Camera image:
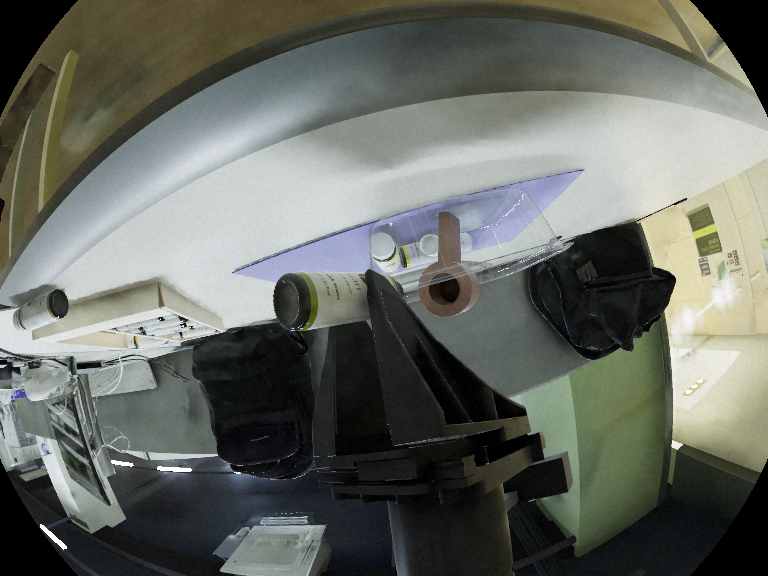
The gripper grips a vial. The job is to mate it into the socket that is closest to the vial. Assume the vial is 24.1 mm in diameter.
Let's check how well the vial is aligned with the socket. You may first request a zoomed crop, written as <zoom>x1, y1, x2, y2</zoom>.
<zoom>190, 130, 500, 440</zoom>
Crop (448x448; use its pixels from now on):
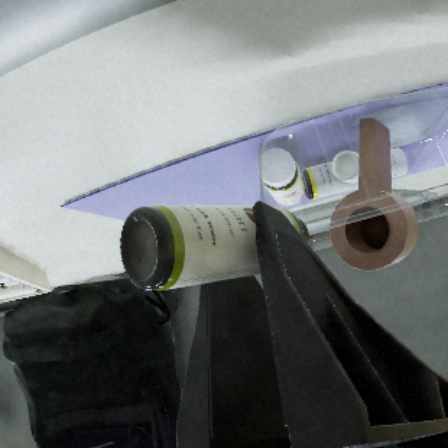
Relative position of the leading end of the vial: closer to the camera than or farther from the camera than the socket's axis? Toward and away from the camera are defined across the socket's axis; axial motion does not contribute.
farther
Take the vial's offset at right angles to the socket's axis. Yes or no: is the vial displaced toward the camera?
No
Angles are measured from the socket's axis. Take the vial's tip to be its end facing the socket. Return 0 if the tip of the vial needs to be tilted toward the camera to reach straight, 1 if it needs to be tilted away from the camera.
1
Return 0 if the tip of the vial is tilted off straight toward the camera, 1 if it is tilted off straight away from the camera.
0
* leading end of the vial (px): (291, 237)
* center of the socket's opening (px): (367, 229)
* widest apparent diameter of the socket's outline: 47 px
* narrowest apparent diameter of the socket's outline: 44 px
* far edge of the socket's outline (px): (345, 231)
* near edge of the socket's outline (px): (389, 227)
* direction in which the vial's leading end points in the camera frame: [0.61, -0.03, 0.79]
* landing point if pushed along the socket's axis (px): (359, 231)
